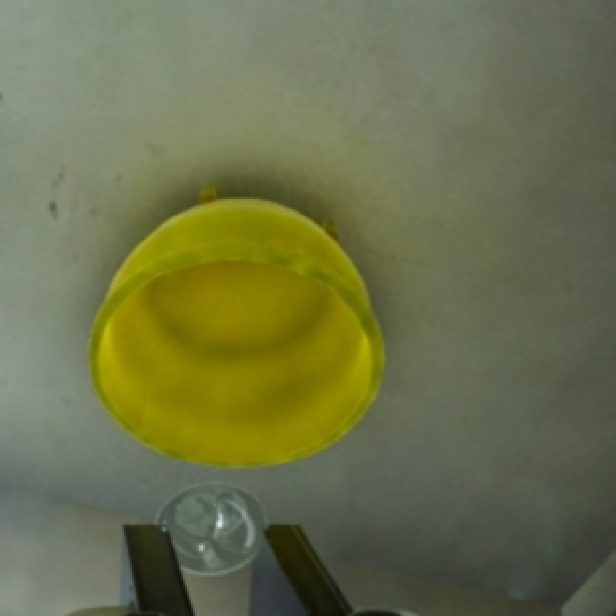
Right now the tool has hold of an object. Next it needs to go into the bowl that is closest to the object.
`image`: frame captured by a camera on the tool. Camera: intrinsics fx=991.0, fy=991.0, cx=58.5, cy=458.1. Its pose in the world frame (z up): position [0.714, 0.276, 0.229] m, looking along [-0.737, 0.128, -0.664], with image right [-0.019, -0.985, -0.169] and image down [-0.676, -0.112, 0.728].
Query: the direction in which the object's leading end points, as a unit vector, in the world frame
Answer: [-0.04, 0.18, -0.98]
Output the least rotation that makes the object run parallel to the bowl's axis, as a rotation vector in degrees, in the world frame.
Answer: [-10, -2, 0]
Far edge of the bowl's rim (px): (222, 462)
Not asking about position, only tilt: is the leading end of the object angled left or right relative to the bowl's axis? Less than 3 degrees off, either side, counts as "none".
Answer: Left
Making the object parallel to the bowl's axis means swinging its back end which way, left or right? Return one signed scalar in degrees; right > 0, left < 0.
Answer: -10
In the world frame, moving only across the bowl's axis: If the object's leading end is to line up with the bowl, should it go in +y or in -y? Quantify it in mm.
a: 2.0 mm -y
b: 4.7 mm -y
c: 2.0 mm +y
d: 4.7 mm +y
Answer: a
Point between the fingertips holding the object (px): (205, 577)
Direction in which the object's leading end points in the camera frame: [-0.01, -0.71, 0.71]
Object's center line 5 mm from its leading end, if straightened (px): (207, 536)
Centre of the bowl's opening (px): (231, 371)
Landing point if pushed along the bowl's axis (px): (224, 350)
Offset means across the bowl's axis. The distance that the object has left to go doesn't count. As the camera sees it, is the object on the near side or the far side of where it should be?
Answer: the near side
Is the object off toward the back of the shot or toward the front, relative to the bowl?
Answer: Toward the front
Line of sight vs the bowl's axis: 42 degrees
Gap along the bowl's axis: 42.5 mm
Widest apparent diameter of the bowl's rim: 271 px
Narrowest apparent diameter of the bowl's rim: 201 px
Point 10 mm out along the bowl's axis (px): (228, 405)
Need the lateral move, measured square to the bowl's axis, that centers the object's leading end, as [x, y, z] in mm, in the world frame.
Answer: [-5.4, -2.0, 0.0]
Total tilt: 10 degrees
